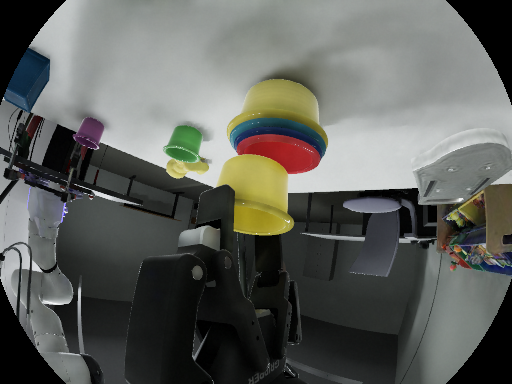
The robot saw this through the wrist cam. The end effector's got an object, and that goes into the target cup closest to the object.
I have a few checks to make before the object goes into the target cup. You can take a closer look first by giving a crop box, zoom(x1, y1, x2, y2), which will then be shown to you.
zoom(170, 90, 360, 280)
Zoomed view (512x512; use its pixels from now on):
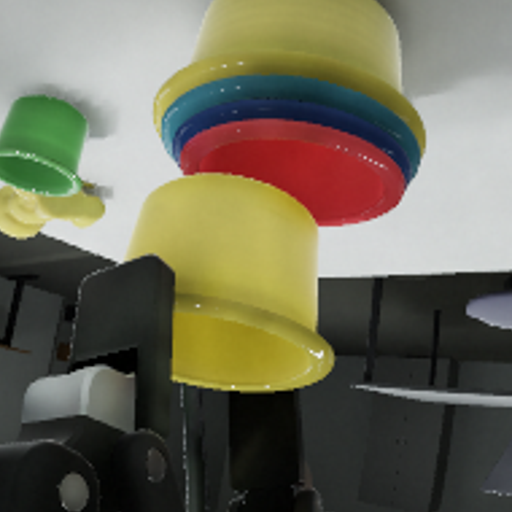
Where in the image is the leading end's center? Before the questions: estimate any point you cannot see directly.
(229, 225)
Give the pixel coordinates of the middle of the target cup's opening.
(290, 188)
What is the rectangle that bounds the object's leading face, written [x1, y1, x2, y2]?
[145, 169, 316, 268]
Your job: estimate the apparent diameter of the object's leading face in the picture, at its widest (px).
173 px
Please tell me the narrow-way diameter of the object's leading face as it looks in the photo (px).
95 px
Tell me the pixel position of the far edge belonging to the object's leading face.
(227, 266)
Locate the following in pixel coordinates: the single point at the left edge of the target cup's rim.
(197, 174)
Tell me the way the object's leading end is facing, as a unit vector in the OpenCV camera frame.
[0.15, -0.87, 0.46]
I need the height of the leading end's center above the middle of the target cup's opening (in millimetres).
15 mm
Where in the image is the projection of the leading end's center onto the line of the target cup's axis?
(284, 235)
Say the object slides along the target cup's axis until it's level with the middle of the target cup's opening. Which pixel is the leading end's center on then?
(238, 179)
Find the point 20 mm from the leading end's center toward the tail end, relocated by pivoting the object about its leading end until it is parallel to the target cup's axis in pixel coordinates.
(218, 291)
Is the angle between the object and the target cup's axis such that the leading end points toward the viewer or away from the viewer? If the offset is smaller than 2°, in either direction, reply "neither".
Away
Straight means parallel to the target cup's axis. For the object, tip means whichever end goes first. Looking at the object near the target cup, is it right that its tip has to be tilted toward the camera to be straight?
Yes
